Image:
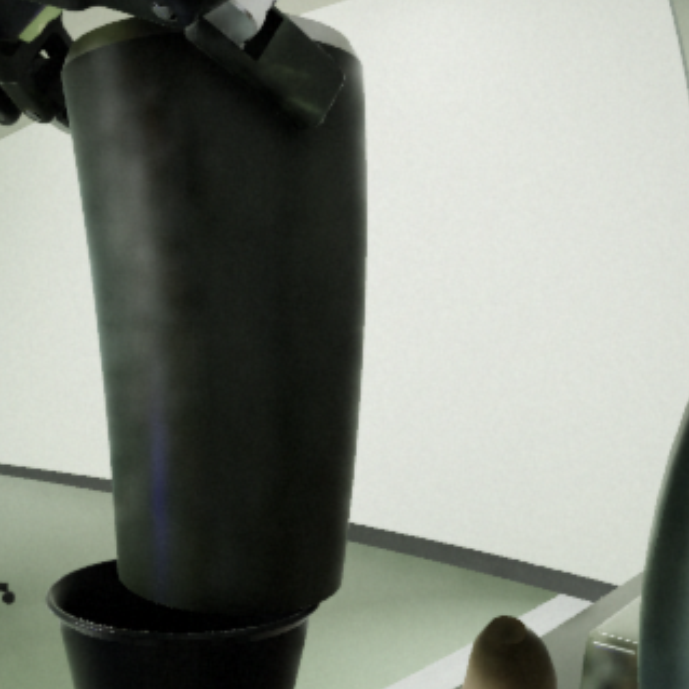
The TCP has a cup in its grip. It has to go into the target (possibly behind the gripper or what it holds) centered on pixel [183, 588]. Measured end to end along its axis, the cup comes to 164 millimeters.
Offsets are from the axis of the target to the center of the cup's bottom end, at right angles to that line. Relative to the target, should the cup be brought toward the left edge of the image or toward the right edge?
It should be brought toward the left edge.
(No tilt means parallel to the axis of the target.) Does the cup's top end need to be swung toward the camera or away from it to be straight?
The top end needs to be swung away from the camera.
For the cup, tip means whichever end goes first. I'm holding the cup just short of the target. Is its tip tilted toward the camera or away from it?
Away from the camera.
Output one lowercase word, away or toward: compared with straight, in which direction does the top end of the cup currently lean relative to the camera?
toward
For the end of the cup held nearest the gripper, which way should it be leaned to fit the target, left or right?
left
